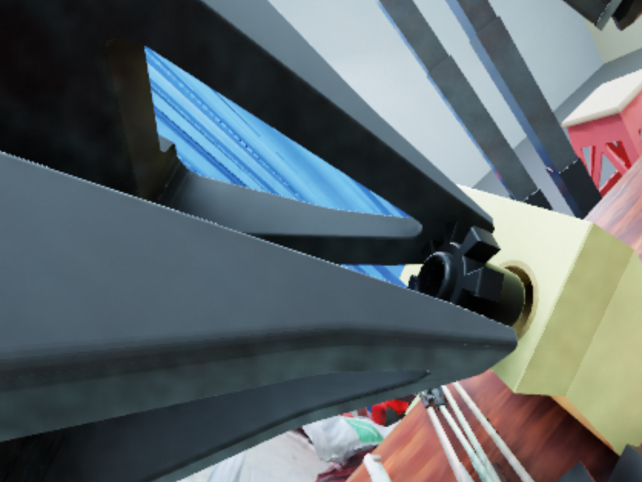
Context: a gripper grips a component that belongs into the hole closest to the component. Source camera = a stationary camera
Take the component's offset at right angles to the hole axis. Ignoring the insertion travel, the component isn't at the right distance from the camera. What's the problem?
It's too close to the camera.
